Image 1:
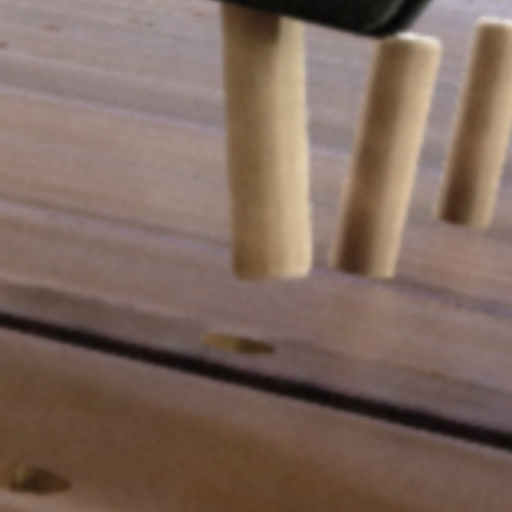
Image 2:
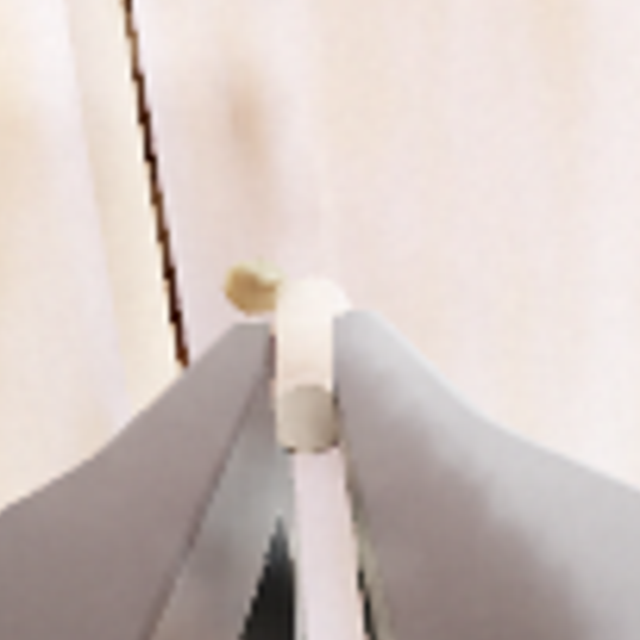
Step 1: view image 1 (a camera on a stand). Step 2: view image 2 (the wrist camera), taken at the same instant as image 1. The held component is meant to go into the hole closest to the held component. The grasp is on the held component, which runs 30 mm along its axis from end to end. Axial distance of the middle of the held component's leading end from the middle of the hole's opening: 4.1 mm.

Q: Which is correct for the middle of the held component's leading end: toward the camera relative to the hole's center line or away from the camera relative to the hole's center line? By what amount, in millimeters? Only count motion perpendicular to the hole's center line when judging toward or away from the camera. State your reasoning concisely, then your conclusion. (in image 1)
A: Image 1: leading end at [272, 278], hole at [237, 343]
Image 2: leading end at [313, 309], hole at [256, 286]
Let g be the gap along the axis, d the offset away from image 1's camera, and s the offset to the right in image 1
s ≈ 1.5 mm
In image 1 it looks 4.9 mm out along the axis: 0.98 g + 0.2 d = 4.9
In image 2 it looks 4.6 mm across the axis (right is positive): 0.85 d + 0.53 s = 4.6
Solving: g = 4.1 mm, d = 4.5 mm
Answer: 4.5 mm away
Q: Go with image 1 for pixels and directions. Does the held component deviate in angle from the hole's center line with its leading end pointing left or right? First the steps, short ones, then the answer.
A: Leading end at [272, 278]
10 mm back along its center line: [266, 133]
If it were straight, that would be at [300, 135]
The difference has a component of 33.8 px left
At about 14.43 px/mm, that's 33.8 / 14.43 = 2.3 mm
Its rear end leans asin(2.3 / 10) = 13° that way, so its leading end points right
Answer: right
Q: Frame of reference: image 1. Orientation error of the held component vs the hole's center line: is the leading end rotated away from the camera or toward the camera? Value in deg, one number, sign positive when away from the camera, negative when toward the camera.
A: -9
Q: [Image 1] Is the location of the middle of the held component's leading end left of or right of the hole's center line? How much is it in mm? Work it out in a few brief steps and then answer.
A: Leading end at [272, 278], hole at [237, 343]
Gap along the axis ≈ 4.1 mm
Pushed straight in, it lands at [260, 334]
Its miss has a component of 21.2 px right
Scale that way ≈ 14.23 px/mm
Offset = 21.2 / 14.23 = 1.5 mm
Answer: 1.5 mm right
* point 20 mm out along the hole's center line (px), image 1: [294, 50]
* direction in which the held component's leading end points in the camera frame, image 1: [0.07, 0.98, 0.18]
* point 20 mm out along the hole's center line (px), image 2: [232, 418]
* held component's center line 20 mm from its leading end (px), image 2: [309, 376]
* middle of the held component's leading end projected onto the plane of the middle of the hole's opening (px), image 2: [316, 284]
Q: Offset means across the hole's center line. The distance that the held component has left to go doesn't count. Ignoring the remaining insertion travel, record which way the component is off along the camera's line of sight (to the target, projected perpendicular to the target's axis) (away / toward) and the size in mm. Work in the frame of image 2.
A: Toward, 1.0 mm
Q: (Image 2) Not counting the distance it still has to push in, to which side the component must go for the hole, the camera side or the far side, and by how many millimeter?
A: To the far side, 1.0 mm.
